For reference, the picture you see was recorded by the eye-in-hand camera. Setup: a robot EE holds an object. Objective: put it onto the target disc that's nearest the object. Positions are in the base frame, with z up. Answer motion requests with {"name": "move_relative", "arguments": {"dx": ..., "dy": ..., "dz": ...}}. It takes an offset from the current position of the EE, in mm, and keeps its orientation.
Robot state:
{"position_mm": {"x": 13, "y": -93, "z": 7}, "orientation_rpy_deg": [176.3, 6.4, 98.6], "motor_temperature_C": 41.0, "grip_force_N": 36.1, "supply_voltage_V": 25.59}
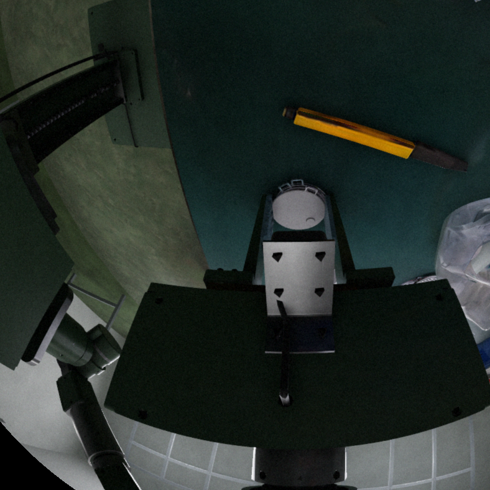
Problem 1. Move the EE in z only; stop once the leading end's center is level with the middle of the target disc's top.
{"name": "move_relative", "arguments": {"dx": 0, "dy": 0, "dz": -3}}
